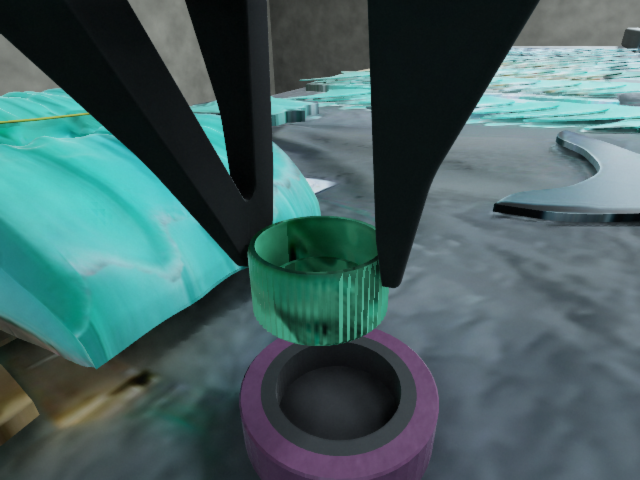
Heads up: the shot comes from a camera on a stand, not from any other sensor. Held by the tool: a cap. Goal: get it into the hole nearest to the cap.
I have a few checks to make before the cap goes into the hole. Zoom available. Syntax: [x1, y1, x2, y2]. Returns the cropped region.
[170, 100, 550, 480]
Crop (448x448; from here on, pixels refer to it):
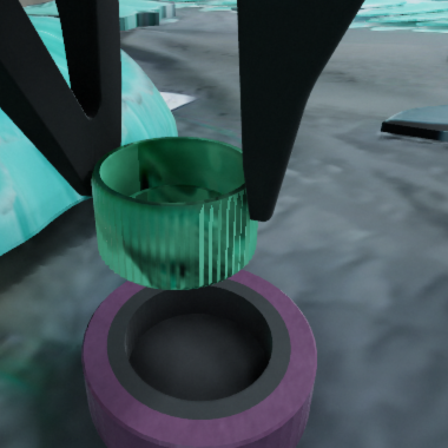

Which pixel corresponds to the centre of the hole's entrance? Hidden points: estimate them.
(198, 335)

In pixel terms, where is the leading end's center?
(177, 242)

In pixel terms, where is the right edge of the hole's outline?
(271, 334)

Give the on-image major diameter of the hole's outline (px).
148

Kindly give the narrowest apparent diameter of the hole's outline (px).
116

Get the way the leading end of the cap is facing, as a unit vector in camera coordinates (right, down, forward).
[0.02, 0.91, 0.42]

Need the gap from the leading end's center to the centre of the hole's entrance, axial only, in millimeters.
28

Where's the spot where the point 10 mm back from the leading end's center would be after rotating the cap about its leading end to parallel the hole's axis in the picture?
(176, 200)

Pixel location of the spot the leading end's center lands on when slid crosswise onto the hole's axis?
(198, 237)

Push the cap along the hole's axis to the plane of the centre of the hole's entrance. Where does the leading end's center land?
(179, 340)

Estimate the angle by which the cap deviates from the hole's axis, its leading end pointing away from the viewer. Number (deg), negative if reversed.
-3

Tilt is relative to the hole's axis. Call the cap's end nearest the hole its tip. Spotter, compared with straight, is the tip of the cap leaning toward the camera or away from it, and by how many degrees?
Toward the camera, 3°

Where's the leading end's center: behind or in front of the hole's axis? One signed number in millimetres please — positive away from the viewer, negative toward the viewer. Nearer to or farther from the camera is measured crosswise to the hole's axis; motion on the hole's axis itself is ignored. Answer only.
-2

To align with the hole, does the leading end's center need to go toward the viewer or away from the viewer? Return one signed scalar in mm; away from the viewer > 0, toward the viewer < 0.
2
